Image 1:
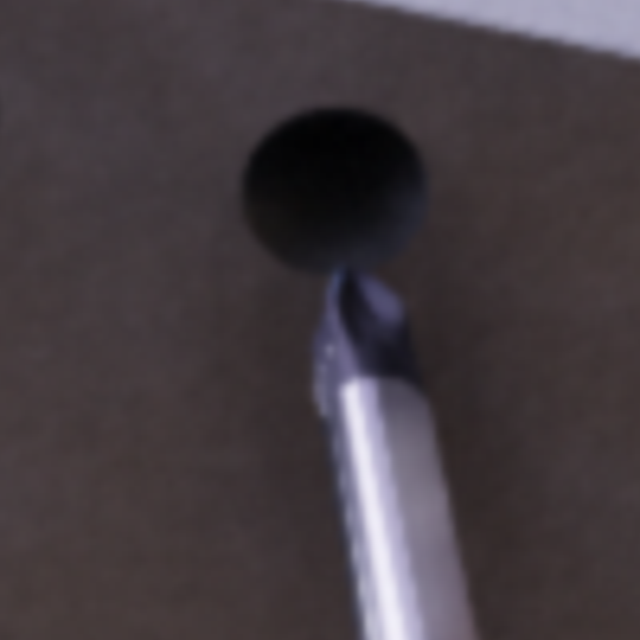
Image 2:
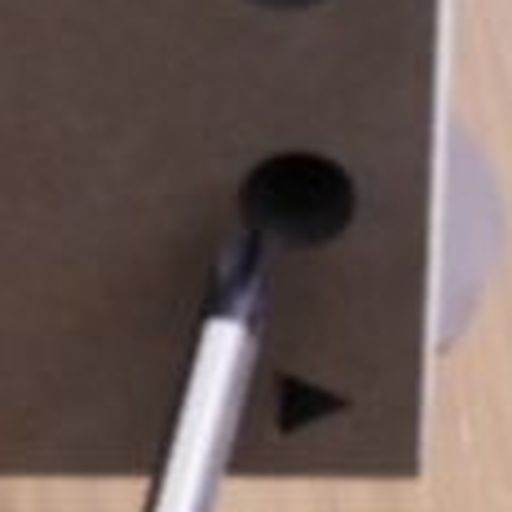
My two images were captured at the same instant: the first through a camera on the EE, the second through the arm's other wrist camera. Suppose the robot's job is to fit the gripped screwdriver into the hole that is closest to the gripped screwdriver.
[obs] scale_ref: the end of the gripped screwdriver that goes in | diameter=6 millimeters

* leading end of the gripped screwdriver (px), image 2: (252, 234)
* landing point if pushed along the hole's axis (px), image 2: (255, 216)
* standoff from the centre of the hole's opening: 2.6 mm
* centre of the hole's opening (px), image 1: (335, 193)

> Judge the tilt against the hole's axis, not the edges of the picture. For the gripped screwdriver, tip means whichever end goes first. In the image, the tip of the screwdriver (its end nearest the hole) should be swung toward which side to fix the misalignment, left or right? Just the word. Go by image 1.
right

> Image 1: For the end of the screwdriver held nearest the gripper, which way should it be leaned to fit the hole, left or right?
left
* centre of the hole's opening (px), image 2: (295, 201)

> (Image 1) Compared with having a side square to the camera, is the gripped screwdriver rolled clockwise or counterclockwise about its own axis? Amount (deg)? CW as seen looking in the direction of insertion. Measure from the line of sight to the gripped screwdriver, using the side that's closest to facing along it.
21 degrees clockwise
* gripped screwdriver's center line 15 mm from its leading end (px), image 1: (377, 431)
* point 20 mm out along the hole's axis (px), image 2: (273, 347)

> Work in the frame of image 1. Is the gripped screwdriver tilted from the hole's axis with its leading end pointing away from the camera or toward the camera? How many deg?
6 degrees toward
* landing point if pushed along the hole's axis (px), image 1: (347, 255)

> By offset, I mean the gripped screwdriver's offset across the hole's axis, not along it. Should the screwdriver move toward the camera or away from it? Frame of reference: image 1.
toward

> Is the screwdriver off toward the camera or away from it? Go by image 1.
away
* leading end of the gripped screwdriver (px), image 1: (349, 276)
